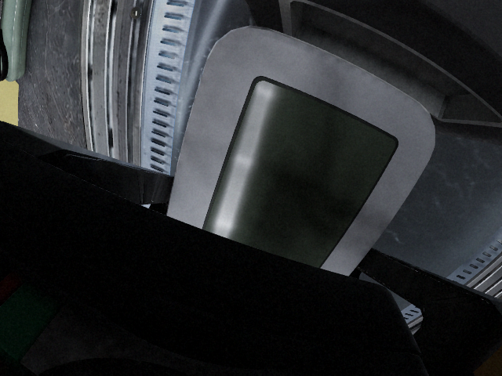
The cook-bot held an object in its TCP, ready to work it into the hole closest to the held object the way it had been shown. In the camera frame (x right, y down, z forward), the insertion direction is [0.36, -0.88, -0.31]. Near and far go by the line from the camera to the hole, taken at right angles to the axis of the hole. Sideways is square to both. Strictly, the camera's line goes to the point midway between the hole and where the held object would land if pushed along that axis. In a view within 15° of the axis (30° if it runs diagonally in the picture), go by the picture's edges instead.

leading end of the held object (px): x=336, y=63
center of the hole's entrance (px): x=390, y=70
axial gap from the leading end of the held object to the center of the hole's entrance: 6 mm
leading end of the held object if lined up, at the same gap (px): x=384, y=85
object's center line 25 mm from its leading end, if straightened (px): x=310, y=127
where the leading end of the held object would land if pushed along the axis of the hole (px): x=342, y=48
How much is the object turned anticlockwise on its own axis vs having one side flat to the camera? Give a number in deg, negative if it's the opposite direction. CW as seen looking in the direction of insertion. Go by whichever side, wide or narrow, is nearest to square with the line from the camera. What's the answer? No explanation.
-10.6
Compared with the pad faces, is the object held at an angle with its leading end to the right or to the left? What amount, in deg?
0.6° right
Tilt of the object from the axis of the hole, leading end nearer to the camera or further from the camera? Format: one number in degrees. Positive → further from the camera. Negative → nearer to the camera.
-9.6
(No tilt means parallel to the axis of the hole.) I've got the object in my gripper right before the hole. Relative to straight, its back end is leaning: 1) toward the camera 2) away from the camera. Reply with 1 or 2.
2
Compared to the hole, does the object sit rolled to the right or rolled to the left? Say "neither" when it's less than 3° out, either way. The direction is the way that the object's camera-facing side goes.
right
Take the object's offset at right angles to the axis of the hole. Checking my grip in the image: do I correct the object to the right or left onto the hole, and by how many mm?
Right, 18 mm
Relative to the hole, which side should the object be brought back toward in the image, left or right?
Right
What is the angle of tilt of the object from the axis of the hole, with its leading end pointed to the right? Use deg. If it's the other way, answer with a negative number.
+2.5
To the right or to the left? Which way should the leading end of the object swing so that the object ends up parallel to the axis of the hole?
left
